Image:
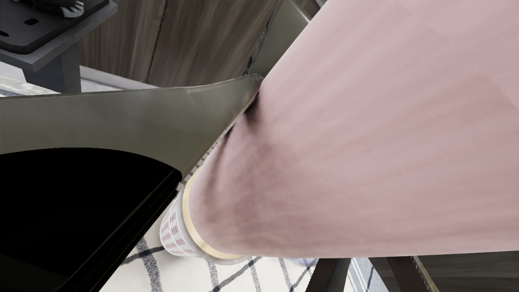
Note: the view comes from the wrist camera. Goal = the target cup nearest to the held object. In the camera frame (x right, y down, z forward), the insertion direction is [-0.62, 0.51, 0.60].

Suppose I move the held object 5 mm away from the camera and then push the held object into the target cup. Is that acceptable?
Yes. It's already straight, so go ahead.
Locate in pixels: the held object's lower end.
(233, 200)
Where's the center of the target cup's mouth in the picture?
(232, 200)
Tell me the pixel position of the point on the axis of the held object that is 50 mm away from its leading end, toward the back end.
(289, 169)
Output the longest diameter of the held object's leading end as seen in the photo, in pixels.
93 px
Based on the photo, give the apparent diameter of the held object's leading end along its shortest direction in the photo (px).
78 px
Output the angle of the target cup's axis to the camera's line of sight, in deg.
35.0°
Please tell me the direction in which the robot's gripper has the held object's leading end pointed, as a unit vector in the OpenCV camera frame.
[-0.63, 0.50, 0.59]
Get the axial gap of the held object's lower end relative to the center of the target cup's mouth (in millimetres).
8 mm
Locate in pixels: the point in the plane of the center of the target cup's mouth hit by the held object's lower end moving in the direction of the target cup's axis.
(227, 204)
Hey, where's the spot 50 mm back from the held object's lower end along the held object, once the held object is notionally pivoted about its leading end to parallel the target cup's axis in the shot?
(288, 168)
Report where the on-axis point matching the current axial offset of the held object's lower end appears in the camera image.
(238, 197)
